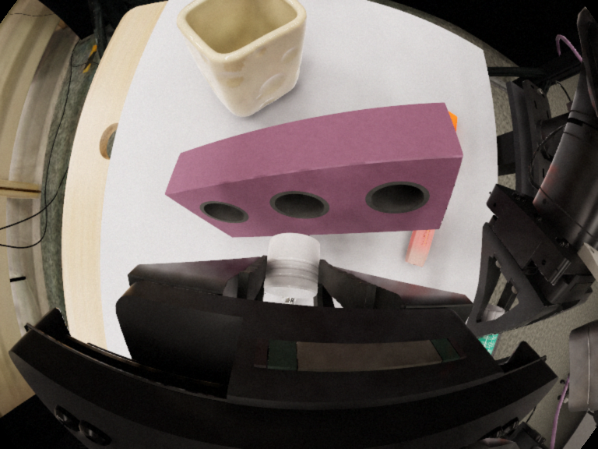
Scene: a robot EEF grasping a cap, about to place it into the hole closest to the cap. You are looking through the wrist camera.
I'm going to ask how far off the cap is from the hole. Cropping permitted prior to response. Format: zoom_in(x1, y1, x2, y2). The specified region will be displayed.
zoom_in(240, 160, 380, 300)
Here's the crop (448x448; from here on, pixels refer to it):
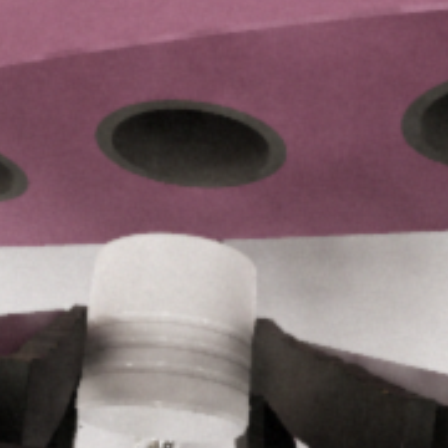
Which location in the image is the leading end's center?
[176, 267]
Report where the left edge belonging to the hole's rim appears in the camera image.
[111, 139]
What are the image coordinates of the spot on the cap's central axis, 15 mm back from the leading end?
[167, 359]
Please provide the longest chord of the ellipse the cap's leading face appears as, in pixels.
160
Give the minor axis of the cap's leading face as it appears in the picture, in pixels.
62
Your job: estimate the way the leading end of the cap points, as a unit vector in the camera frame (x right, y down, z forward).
[0.08, -0.88, 0.46]
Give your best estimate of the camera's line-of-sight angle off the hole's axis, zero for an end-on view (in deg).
64
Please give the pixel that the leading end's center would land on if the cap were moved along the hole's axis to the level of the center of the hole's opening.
[189, 150]
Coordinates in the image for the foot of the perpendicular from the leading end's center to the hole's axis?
[177, 266]
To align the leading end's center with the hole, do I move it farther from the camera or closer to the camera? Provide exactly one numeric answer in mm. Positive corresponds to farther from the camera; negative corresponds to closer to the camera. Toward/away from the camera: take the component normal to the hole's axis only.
-0.8
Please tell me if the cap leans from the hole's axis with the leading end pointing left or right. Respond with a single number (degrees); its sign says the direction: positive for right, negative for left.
-1
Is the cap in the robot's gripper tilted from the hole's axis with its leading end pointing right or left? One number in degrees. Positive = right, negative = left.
-1
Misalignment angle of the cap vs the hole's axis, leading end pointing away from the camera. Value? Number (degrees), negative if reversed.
5
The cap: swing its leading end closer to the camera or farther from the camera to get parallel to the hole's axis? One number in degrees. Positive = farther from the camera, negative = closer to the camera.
-5
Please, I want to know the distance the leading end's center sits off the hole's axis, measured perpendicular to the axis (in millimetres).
0.8
